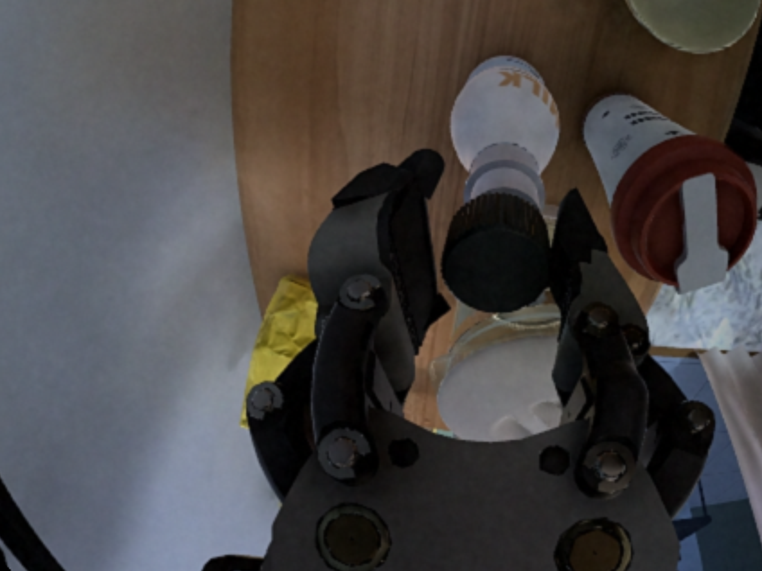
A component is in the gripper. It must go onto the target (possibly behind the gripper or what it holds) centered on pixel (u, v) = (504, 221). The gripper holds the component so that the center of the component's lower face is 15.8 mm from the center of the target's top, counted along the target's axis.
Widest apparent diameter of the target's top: 74 px
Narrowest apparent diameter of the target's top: 64 px
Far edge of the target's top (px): [503, 252]
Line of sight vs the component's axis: 32°
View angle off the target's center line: 30°
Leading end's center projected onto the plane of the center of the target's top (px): [499, 213]
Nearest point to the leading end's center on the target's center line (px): [503, 245]
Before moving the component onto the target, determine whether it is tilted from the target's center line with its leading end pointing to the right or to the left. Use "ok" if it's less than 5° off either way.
ok
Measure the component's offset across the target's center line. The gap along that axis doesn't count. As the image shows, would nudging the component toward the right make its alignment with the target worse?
No
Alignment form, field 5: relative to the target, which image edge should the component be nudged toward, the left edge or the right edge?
Right edge
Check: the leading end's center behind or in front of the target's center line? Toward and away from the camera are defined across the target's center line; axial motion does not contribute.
In front
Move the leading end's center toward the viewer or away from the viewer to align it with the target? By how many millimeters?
3.0 mm away
